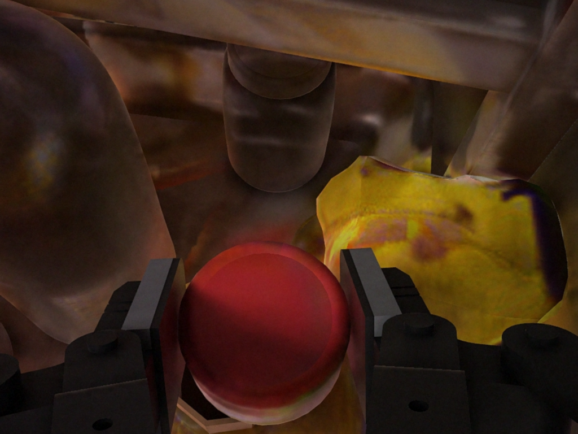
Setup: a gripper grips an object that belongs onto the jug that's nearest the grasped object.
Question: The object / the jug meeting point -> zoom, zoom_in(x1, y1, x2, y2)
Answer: zoom_in(110, 74, 470, 434)
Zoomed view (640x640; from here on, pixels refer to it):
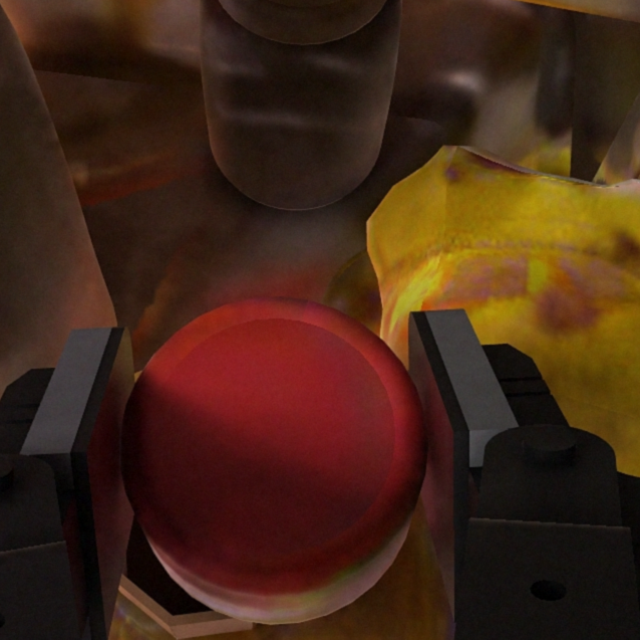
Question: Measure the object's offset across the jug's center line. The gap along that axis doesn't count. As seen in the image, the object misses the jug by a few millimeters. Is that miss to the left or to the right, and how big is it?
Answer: To the right, 11 mm
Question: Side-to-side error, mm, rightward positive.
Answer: 11 mm
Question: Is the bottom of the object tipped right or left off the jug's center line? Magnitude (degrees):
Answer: right, 1°
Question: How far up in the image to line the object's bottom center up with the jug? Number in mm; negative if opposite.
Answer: -1
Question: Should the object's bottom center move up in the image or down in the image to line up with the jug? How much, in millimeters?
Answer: down, 1 mm
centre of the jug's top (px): (201, 521)
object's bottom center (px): (277, 483)
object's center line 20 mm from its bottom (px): (275, 437)
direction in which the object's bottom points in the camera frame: [-0.02, 0.44, 0.90]
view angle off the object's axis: 15°
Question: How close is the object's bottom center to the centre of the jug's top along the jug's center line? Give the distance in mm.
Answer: Unclear from nearly end-on: probably 11 to 31 mm. A side view would help.
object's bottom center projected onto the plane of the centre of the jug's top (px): (276, 518)
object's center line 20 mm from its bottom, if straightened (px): (278, 444)
